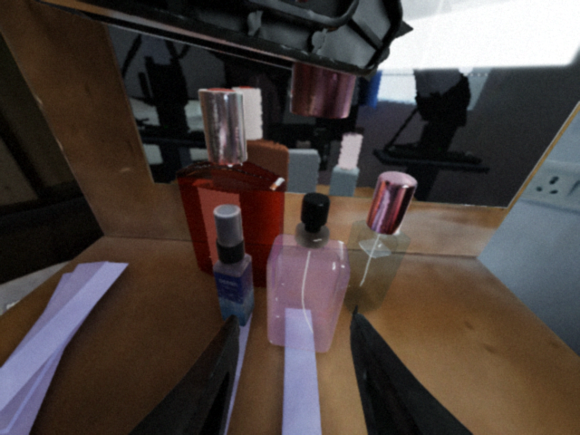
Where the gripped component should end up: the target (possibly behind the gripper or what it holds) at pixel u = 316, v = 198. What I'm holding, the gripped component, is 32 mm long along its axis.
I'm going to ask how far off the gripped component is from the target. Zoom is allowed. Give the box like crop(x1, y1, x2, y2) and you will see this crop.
crop(210, 40, 420, 250)
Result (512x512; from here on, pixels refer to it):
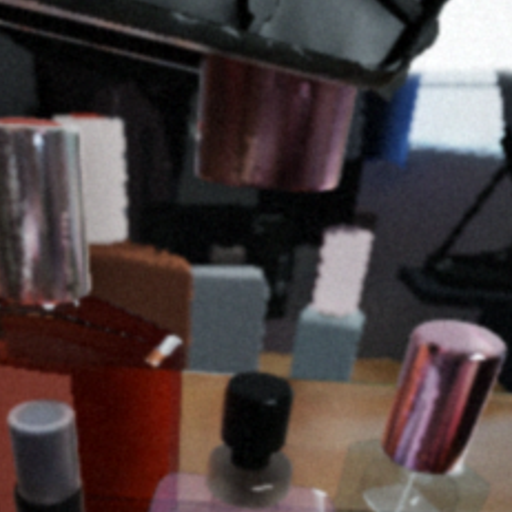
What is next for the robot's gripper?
Shift the gripped component 2.9 mm right. Then push it straight on.
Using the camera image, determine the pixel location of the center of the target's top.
[259, 385]
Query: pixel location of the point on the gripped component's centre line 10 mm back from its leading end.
[276, 89]
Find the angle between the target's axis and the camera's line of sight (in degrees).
63.9°
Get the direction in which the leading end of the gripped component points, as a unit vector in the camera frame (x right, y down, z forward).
[-0.06, 0.83, 0.55]
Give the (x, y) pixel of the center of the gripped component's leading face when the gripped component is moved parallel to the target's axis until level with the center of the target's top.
[241, 385]
